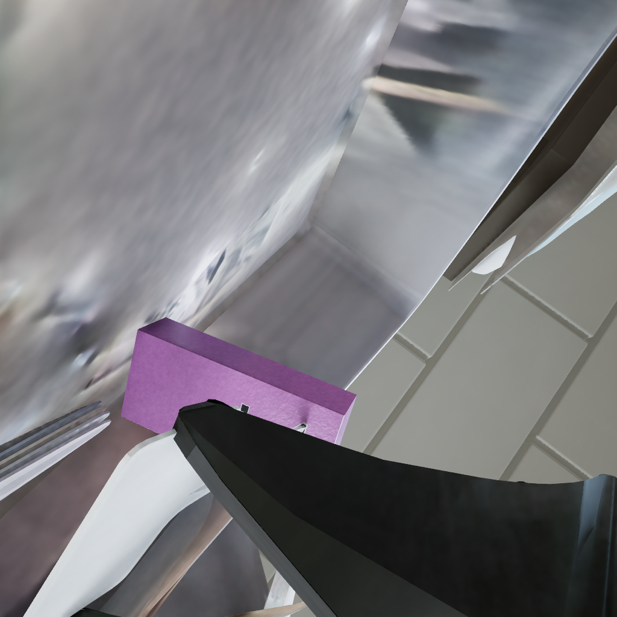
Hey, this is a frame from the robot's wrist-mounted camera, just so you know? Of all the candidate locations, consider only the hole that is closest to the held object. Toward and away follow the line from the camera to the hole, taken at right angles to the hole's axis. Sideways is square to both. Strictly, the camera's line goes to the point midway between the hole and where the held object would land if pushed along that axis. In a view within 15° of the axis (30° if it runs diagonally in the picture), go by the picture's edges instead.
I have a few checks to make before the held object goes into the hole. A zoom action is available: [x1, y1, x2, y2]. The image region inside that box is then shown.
[250, 370, 350, 470]
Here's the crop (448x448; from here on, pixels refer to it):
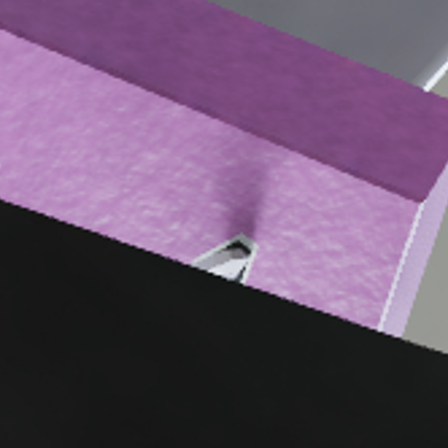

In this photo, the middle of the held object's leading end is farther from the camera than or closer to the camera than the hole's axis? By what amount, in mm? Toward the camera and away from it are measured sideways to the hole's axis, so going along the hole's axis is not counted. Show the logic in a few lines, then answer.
Leading end at (238, 262), hole at (217, 277)
Gap along the axis ≈ 0.4 mm
Pushed straight in, it lands at (240, 260)
Its miss has a component of 27.6 px closer to the camera
Scale that way ≈ 11.22 px/mm
Offset = 27.6 / 11.22 = 2.5 mm
Answer: 2.5 mm closer

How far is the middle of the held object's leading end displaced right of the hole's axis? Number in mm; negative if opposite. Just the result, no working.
+0.6

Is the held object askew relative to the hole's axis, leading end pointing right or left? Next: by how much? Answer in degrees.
12 degrees right
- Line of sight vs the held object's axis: 32 degrees
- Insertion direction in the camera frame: [0.30, -0.22, 0.93]
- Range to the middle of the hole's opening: 19.5 cm
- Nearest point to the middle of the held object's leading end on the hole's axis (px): (215, 279)
